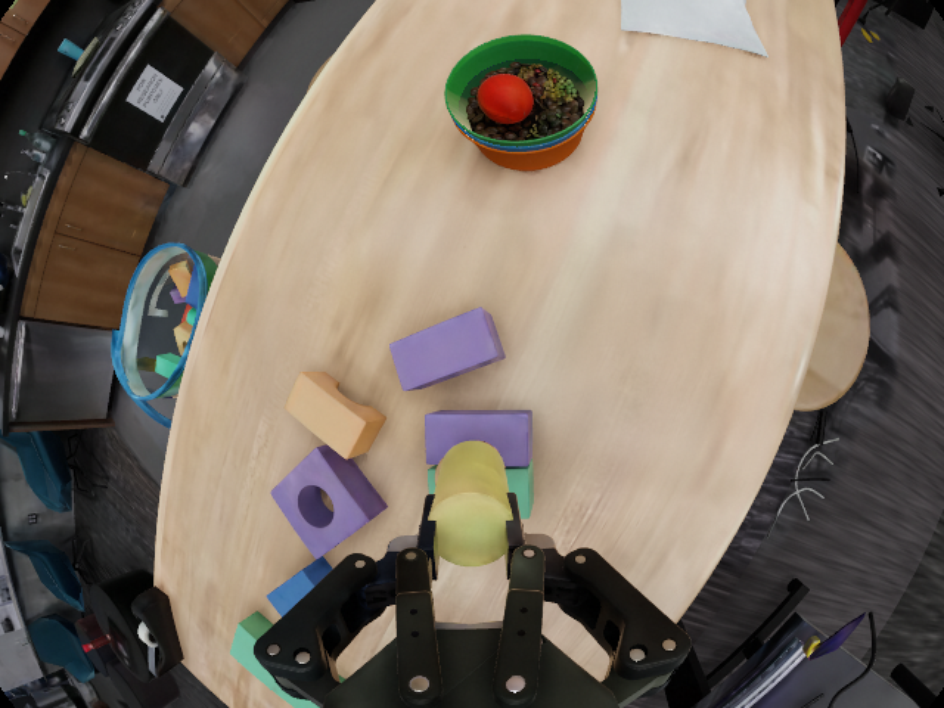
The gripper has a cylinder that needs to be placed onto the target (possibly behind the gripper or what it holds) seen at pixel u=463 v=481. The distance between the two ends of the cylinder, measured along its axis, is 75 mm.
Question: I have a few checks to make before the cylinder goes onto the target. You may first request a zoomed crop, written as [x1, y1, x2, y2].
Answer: [390, 410, 560, 580]
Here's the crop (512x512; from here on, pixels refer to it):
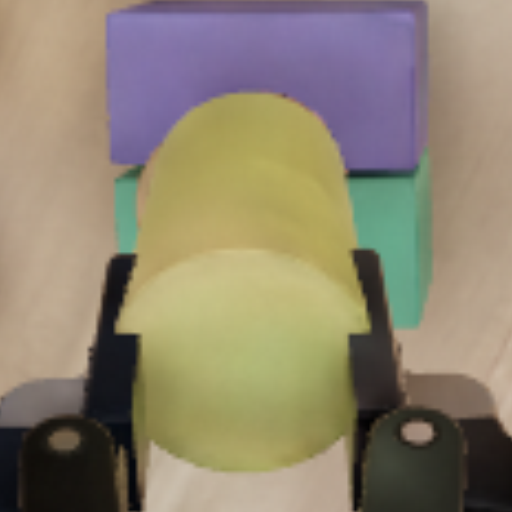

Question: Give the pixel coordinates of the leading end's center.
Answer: x=249, y=181

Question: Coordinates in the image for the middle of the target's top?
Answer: x=220, y=214

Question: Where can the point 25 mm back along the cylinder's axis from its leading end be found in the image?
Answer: x=247, y=232

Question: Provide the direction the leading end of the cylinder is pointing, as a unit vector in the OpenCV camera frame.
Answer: [0.01, -0.09, 1.00]

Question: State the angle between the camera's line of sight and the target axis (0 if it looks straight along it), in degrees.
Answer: 21°

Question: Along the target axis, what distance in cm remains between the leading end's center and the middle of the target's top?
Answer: Unclear at this size: roughly 0 to 2.5 cm. A closer look would settle it.

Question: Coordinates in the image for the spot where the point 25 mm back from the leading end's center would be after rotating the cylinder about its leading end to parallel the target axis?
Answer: x=218, y=212

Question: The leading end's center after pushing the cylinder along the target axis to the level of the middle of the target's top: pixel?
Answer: x=256, y=173

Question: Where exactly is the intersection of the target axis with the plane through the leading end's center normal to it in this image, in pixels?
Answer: x=212, y=223

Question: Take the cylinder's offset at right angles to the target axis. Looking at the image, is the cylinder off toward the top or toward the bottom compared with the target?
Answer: It's off toward the top of the image.

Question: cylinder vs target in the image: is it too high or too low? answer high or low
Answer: high

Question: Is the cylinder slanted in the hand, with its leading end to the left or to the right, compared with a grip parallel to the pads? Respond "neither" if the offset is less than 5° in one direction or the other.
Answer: neither

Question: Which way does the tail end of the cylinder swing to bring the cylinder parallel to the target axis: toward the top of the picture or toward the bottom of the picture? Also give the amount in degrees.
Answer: up, 8°

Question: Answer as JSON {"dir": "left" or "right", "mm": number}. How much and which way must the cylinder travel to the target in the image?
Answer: {"dir": "left", "mm": 8}

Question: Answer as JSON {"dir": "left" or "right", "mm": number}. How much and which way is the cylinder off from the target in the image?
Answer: {"dir": "right", "mm": 8}

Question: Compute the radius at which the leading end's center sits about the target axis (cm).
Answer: 1.2 cm
